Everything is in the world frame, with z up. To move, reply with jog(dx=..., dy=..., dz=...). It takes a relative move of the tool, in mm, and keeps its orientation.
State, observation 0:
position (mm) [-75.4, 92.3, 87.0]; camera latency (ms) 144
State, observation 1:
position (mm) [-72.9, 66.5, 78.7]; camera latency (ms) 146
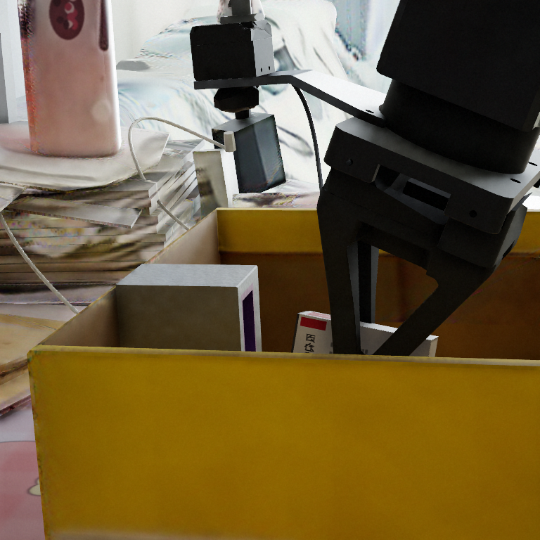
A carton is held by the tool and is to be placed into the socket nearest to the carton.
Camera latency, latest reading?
146 ms

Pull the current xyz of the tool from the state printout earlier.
[-72.9, 66.5, 78.7]

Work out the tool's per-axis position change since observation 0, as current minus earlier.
[2.5, -25.8, -8.3]
